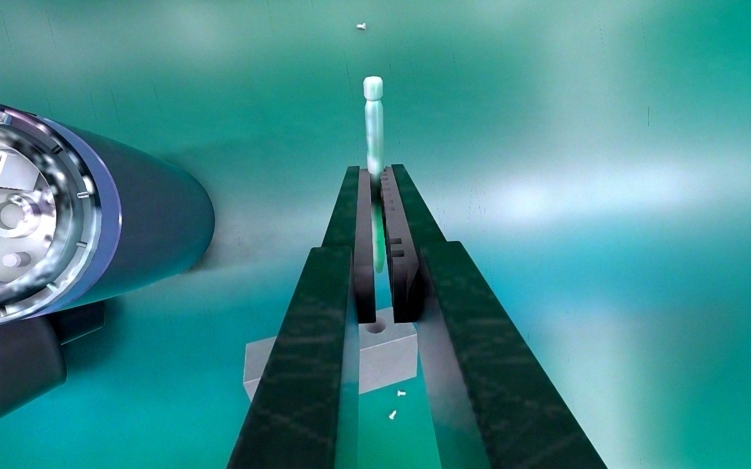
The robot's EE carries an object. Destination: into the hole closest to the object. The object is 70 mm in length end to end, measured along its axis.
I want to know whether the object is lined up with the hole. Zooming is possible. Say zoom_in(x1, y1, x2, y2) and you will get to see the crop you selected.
zoom_in(300, 190, 470, 360)
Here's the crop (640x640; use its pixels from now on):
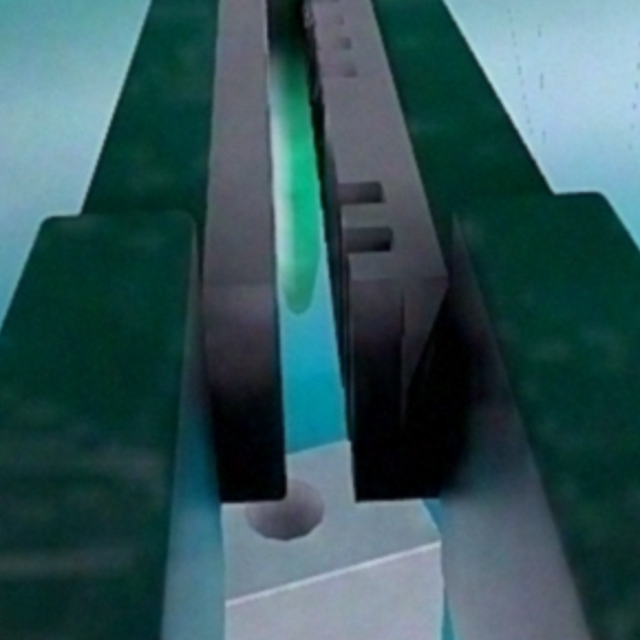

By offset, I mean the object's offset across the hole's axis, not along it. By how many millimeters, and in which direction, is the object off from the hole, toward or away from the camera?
0.7 mm toward the camera

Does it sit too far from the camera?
No.

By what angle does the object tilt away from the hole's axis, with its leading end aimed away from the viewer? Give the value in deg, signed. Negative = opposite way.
8
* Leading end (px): [298, 321]
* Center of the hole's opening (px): [284, 508]
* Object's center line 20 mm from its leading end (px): [293, 171]
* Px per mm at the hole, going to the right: 8.5
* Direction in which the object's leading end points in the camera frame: [0.03, 0.78, 0.62]
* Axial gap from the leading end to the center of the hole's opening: 28.2 mm
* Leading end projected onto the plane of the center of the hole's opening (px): [307, 511]
